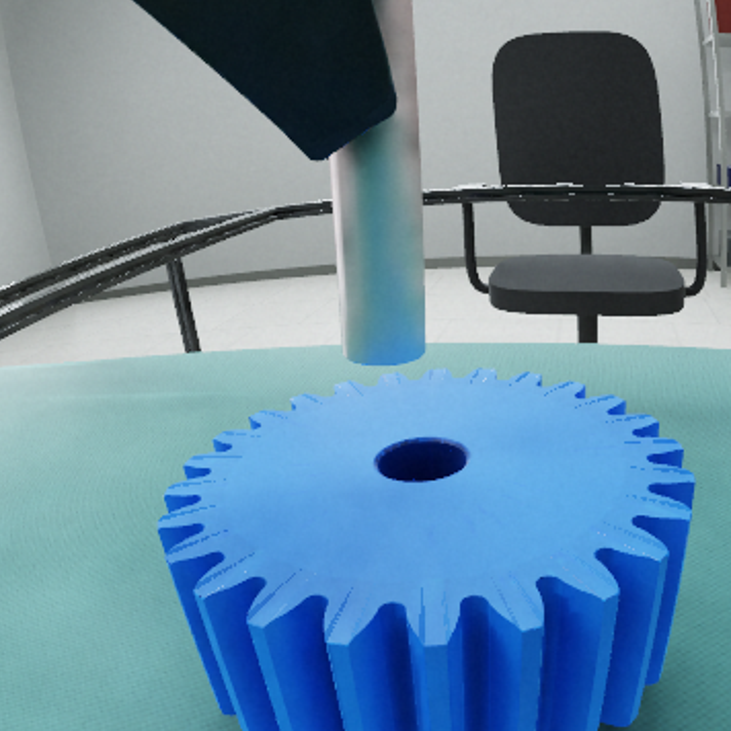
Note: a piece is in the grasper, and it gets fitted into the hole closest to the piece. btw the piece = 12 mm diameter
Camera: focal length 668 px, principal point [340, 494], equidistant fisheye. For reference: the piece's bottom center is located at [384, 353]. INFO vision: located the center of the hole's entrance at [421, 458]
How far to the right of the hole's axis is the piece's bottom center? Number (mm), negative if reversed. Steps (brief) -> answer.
Bottom at [384, 353], hole at [421, 458]
Gap along the axis ≈ 16.4 mm
Pushed straight in, it lands at [396, 454]
Its miss has a component of 25.1 px to the left
Scale that way ≈ 6.57 px/mm
Offset = 25.1 / 6.57 = 3.8 mm
Answer: -3.8

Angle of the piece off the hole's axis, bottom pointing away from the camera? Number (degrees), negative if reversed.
1

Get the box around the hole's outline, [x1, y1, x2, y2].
[377, 438, 466, 480]

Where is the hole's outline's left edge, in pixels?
[376, 462]

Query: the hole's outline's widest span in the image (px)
90 px

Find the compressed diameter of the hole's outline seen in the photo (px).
41 px

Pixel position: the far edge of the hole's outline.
[419, 438]

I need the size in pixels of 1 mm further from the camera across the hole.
3.0

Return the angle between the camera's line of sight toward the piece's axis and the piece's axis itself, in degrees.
71°

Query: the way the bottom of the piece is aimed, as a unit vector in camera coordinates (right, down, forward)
[0.06, 0.86, 0.51]
